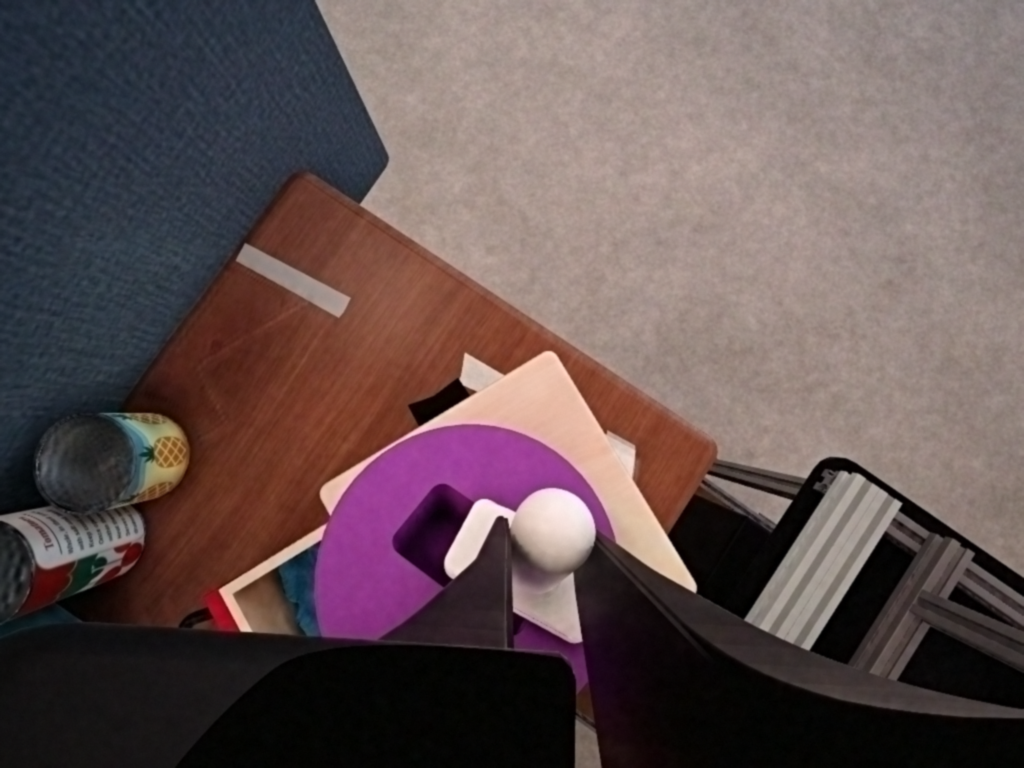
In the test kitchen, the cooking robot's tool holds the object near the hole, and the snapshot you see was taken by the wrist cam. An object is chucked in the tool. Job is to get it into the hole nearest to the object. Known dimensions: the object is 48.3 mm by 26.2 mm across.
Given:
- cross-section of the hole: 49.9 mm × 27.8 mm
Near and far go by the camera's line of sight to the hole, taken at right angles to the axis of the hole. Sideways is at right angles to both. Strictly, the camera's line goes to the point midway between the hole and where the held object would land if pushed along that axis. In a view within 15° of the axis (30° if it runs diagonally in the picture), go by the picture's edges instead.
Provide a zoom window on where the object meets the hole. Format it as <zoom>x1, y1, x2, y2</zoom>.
<zoom>320, 348, 740, 768</zoom>
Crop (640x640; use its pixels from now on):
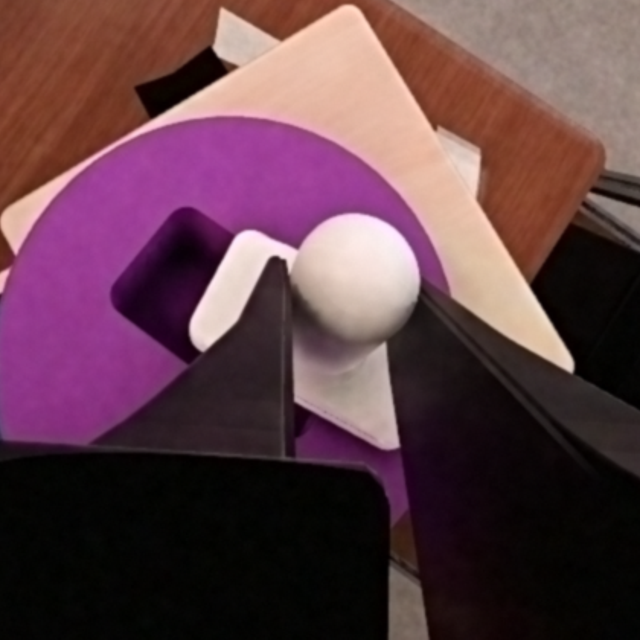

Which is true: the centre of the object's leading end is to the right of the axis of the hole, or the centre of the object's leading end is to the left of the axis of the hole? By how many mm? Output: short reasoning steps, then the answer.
Leading end at (313, 336), hole at (235, 312)
Gap along the axis ≈ 1.2 mm
Pushed straight in, it lands at (312, 338)
Its miss has a component of 81.1 px to the right
Scale that way ≈ 4.73 px/mm
Offset = 81.1 / 4.73 = 17.1 mm
=> Right, 17.1 mm

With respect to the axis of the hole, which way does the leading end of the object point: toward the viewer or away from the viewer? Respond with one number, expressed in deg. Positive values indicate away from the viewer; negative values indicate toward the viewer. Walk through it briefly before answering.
Leading end at (313, 336)
50 mm back along its center line: (362, 268)
If it were straight, that would be at (363, 253)
The difference has a component of 14.7 px toward the viewer
At about 6.23 px/mm, that's 14.7 / 6.23 = 2.4 mm
Its back end leans asin(2.4 / 50) = 3° that way, so its leading end points away from the viewer
=> +3

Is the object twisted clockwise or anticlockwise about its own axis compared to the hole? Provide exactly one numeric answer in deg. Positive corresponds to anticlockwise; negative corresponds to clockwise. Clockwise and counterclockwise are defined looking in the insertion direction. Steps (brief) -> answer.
Across its leading end, its midline runs from (212, 283) to (419, 392)
Matched to the hole, that would run from (220, 270) to (412, 408)
So it's rolled about 8° anticlockwise
=> +8

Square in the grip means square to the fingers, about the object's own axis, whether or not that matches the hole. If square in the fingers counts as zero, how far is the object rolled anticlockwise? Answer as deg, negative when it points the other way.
-22

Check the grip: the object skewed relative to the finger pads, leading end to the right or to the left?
Left
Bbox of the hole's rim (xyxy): [100, 199, 366, 448]
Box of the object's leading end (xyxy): [181, 231, 438, 458]
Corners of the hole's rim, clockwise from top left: (182, 199), (366, 326), (298, 448), (100, 298)
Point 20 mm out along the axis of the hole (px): (242, 282)
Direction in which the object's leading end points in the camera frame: [-0.12, 0.54, 0.83]
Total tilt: 3 degrees
